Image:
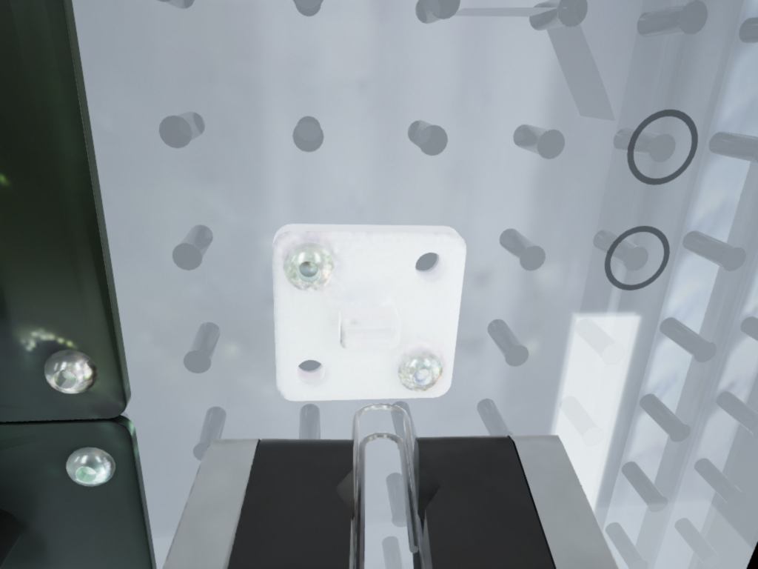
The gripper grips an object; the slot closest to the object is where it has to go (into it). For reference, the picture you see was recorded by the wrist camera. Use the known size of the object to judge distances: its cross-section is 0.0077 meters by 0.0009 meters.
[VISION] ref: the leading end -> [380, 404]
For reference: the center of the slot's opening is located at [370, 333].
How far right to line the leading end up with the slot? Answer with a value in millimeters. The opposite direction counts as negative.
0.9

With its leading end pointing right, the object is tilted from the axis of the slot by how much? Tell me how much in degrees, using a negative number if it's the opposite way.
4

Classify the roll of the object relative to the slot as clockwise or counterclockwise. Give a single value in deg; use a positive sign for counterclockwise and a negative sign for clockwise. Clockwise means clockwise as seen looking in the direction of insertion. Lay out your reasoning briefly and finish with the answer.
Across its leading end, its midline runs from [360, 404] to [400, 404]
Matched to the slot, that would run from [360, 403] to [400, 404]
So it's rolled about 2° counterclockwise
=> 2

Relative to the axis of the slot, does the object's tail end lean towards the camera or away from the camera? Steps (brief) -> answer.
Leading end at [380, 404]
20 mm back along its center line: [384, 496]
If it were straight, that would be at [402, 512]
The difference has a component of 18.1 px towards the camera
At about 7.1 px/mm, that's 18.1 / 7.1 = 2.5 mm
Its tail end leans asin(2.5 / 20) = 7° that way, so its leading end points away from the camera
=> towards

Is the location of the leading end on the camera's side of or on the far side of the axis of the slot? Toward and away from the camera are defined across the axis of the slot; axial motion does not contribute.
camera's side

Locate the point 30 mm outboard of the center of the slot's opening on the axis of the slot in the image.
[390, 424]

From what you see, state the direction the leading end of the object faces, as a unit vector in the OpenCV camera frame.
[-0.02, -0.27, 0.96]

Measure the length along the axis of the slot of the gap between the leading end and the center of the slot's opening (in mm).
33.0

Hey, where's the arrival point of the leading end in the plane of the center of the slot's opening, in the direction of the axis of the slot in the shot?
[360, 308]
